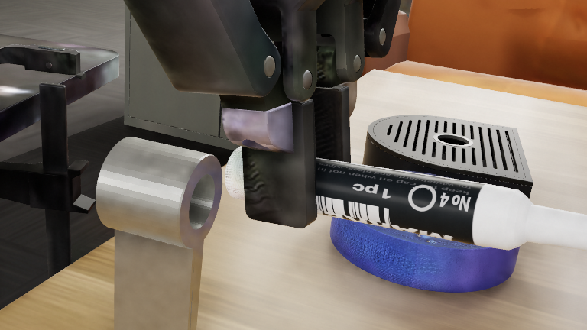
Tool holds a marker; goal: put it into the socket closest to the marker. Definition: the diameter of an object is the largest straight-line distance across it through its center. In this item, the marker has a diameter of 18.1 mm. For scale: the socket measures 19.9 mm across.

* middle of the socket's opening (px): (202, 201)
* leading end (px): (240, 172)
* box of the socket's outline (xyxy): [188, 174, 214, 229]
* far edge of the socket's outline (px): (212, 203)
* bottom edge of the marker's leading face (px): (235, 198)
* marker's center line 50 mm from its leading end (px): (377, 196)
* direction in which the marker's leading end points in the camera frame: [-0.85, -0.14, 0.50]
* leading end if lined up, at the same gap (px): (240, 211)
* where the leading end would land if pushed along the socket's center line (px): (201, 163)
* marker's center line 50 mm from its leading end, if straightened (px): (387, 205)
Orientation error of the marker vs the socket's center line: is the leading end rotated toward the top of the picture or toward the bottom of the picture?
down
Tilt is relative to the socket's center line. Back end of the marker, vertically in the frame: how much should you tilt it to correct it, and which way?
2°, down
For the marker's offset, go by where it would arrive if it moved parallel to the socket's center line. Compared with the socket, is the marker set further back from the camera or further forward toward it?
Further forward
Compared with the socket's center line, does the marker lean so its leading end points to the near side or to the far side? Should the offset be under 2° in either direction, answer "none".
far side
